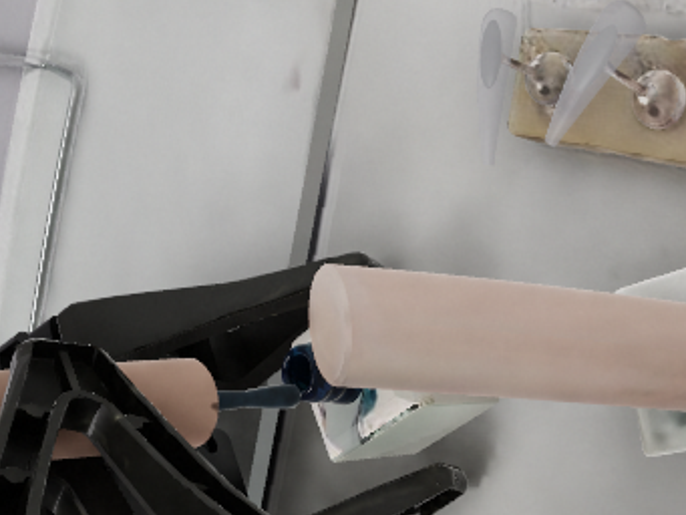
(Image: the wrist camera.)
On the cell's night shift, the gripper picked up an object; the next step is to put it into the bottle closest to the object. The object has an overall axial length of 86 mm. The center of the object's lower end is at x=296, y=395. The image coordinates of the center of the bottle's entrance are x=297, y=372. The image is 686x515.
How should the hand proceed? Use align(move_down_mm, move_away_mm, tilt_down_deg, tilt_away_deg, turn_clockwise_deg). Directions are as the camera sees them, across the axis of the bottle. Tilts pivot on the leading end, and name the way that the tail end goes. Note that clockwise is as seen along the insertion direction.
align(-4.4, 5.9, -1, 3, 0)
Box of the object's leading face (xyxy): [289, 384, 304, 406]
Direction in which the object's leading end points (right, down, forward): [0.76, -0.09, 0.65]
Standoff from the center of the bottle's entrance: 5 mm
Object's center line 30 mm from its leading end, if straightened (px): x=162, y=401
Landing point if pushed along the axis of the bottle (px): x=317, y=394
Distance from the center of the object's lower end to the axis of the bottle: 7 mm
